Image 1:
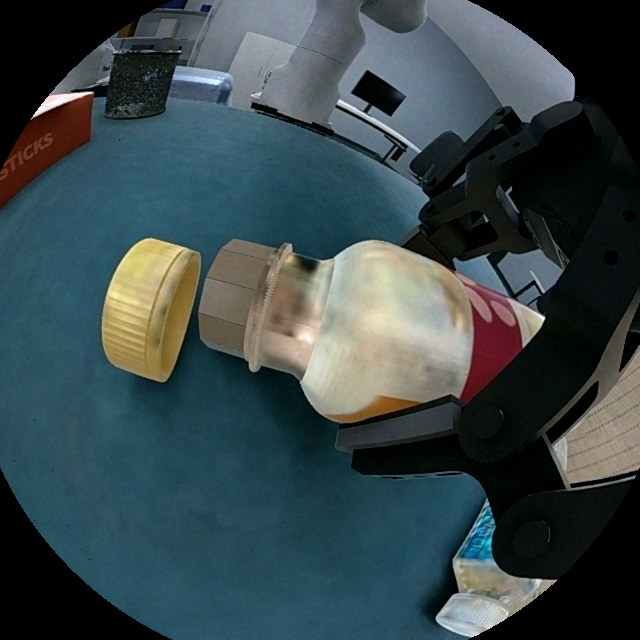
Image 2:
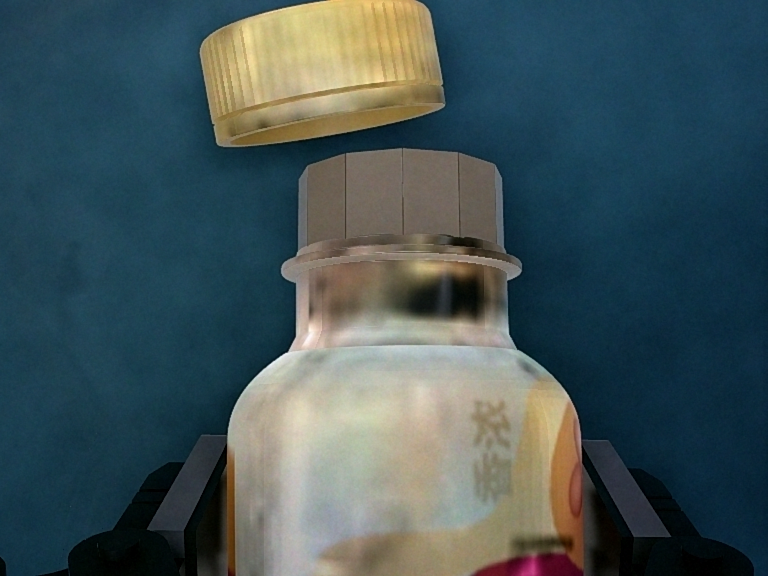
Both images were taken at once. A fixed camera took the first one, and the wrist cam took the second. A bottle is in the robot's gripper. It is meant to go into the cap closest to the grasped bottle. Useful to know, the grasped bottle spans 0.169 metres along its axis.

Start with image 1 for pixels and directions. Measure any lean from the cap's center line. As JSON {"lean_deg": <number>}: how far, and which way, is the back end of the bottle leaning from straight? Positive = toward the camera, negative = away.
{"lean_deg": 17.4}

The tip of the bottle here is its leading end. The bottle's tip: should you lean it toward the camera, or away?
toward

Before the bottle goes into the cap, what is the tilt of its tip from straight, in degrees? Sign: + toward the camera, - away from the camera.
-17.4°

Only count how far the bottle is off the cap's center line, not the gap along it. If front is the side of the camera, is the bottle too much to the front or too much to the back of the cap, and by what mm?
Too much to the back, 1.9 mm.

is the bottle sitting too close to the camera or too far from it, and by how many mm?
too far from the camera, 1.9 mm

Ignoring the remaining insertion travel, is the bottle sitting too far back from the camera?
Yes.

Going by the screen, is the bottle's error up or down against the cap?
The error is up on the screen.
